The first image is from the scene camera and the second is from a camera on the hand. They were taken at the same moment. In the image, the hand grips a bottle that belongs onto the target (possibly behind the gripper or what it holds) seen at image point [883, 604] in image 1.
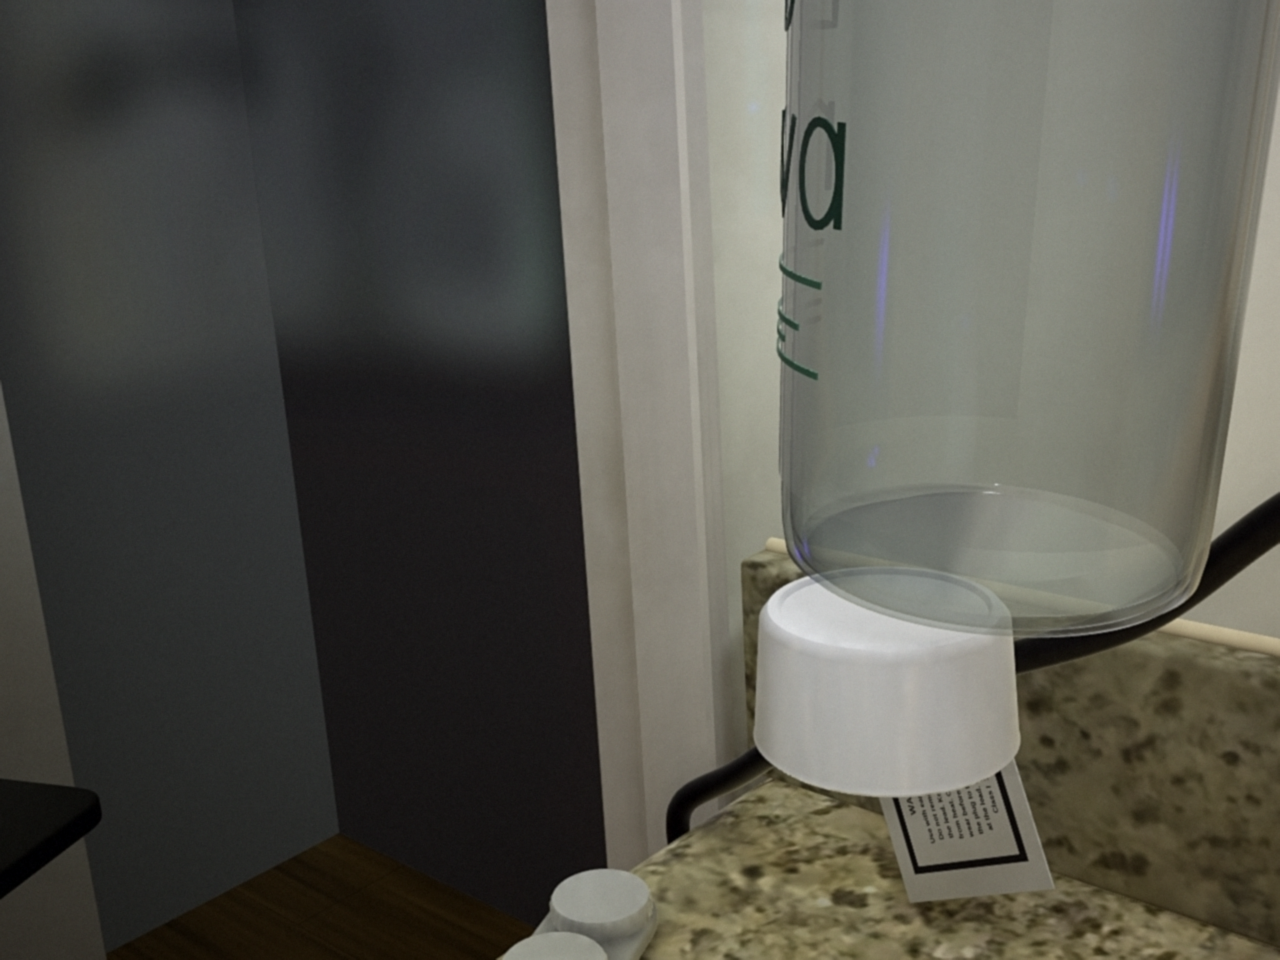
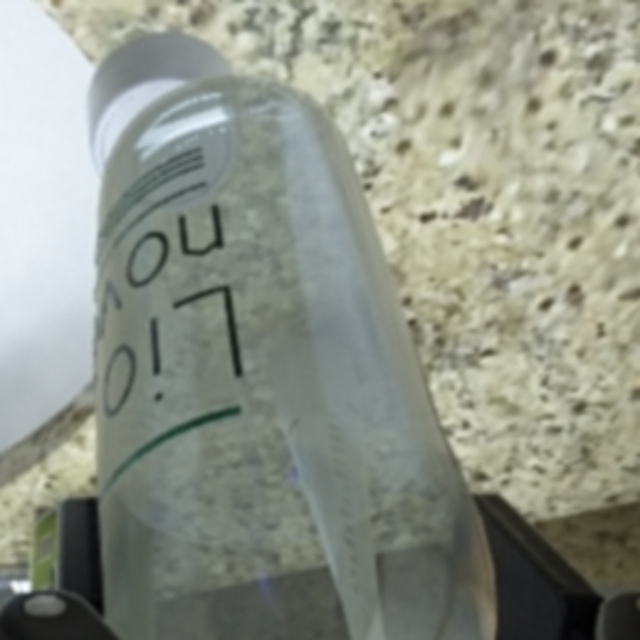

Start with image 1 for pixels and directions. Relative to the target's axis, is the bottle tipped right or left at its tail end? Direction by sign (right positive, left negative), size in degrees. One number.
4

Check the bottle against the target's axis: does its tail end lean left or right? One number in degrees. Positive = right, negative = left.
4

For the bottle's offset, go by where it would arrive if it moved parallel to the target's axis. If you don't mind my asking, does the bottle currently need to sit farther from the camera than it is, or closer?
closer

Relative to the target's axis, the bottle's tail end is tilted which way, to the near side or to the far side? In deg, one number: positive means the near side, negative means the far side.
2

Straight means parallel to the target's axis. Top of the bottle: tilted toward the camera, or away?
Toward

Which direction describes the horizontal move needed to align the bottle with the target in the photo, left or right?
Left

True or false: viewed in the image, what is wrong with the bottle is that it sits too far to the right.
True
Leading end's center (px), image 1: (985, 558)
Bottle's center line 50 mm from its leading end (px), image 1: (1016, 185)
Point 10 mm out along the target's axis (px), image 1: (883, 534)
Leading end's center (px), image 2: (223, 185)
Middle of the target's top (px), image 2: (165, 149)
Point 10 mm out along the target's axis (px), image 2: (167, 172)
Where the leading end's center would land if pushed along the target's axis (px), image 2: (221, 172)
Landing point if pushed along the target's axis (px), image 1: (985, 595)

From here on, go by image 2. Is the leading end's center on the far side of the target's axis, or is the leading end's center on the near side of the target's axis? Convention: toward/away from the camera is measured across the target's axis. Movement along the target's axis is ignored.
Far side

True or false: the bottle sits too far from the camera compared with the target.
True

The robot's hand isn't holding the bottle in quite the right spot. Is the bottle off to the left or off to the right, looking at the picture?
It's off to the right.

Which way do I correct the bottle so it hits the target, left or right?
left
